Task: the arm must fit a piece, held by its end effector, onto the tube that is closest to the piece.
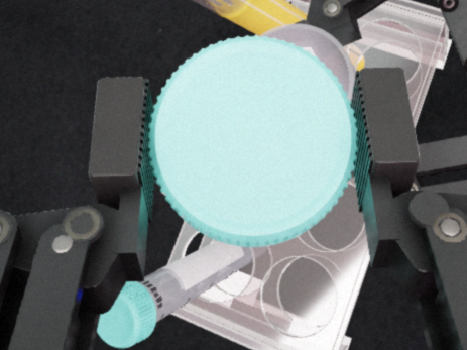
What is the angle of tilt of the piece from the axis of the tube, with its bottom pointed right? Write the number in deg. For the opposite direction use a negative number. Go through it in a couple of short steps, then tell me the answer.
Bottom at [253, 145]
10 mm back along its center line: [253, 138]
If it were straight, that would be at [239, 138]
The difference has a component of 14.2 px right
At about 6.03 px/mm, that's 14.2 / 6.03 = 2.4 mm
Its tail end leans asin(2.4 / 10) = 14° that way, so its bottom points left
Answer: -14
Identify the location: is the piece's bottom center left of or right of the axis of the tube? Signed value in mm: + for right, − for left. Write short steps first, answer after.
Bottom at [253, 145], tube at [293, 82]
Gap along the axis ≈ 36.7 mm
Pushed straight on, it lands at [290, 166]
Its miss has a component of 2.4 px left
Scale that way ≈ 4.36 px/mm
Offset = 2.4 / 4.36 = 0.6 mm
Answer: -0.6
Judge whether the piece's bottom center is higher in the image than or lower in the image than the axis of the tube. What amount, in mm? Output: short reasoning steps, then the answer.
Bottom at [253, 145], tube at [293, 82]
Gap along the axis ≈ 36.7 mm
Pushed straight on, it lands at [290, 166]
Its miss has a component of 84.2 px down in the image
Scale that way ≈ 4.39 px/mm
Offset = 84.2 / 4.39 = 19.2 mm
Answer: lower, 19.2 mm
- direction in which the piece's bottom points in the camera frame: [-0.05, 0.23, 0.97]
